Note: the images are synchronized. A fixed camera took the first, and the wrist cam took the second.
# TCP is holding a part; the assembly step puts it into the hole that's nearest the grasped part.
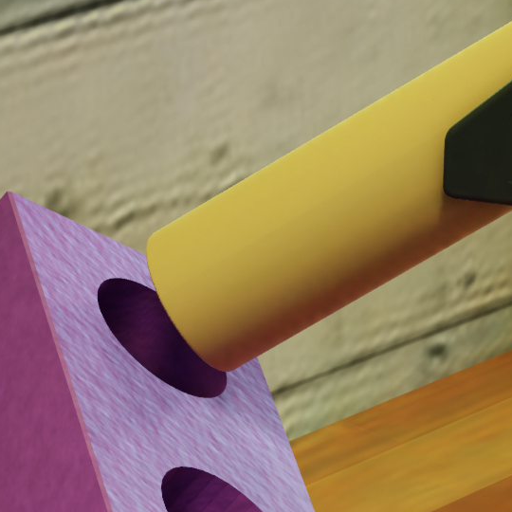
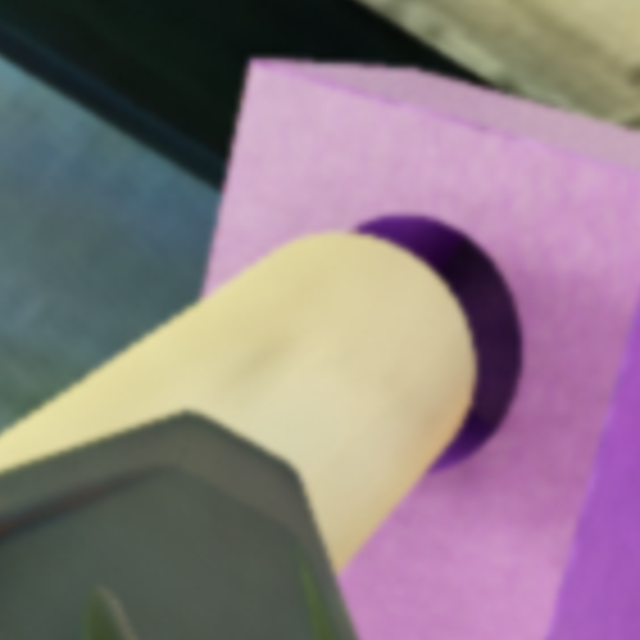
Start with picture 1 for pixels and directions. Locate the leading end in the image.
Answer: [190, 303]
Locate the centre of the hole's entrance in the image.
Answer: [162, 337]
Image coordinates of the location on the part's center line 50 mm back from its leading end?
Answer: [416, 171]
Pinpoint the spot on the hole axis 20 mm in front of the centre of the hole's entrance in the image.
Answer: [228, 263]
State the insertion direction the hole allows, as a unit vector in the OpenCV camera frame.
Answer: [-0.63, 0.69, 0.37]
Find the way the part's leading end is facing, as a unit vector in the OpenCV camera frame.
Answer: [-0.83, 0.48, 0.29]
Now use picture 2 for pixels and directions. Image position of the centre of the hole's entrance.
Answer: [405, 344]
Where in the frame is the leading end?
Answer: [350, 357]
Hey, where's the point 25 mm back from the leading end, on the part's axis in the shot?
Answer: [270, 428]
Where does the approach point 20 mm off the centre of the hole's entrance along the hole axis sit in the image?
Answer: [310, 360]
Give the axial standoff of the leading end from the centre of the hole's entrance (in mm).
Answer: 9.7 mm
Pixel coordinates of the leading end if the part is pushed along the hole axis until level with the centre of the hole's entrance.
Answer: [394, 350]
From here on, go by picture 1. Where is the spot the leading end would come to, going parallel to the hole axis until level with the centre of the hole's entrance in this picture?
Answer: [158, 338]
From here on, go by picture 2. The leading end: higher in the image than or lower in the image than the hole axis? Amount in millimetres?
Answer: lower, 0.4 mm
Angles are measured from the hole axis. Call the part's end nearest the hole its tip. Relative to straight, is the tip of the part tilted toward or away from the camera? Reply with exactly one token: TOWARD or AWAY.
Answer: AWAY
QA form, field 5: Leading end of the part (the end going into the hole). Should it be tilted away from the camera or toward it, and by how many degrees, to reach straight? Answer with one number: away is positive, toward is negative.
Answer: -11°
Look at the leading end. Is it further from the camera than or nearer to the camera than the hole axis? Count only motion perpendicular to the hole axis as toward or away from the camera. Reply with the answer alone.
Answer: further
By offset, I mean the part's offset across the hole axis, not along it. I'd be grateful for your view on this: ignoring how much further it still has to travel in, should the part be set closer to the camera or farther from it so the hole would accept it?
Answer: closer
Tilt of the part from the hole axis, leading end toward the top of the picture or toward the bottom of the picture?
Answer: up
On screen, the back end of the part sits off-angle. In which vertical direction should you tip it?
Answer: Up
